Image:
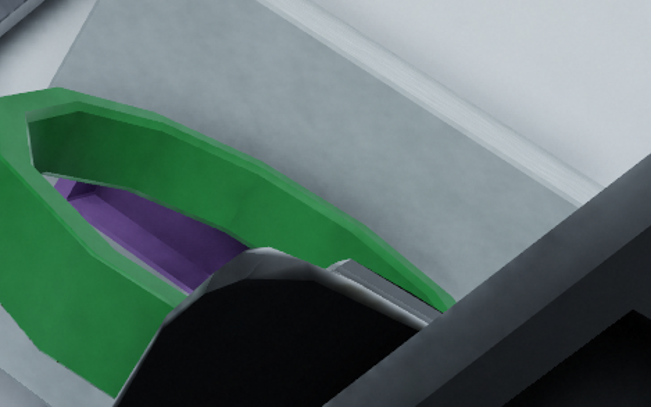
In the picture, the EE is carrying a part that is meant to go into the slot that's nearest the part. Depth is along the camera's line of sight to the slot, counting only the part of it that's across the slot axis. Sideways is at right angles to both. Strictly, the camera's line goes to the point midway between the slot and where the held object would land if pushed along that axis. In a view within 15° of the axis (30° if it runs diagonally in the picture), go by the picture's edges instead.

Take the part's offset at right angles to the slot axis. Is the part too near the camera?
Yes
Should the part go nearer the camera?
No
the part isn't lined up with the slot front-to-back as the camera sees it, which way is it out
forward, toward the camera
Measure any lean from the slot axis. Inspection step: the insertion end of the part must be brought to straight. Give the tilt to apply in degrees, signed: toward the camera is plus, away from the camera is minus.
3°
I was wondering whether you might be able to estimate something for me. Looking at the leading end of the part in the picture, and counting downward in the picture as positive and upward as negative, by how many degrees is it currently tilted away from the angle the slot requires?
-4°
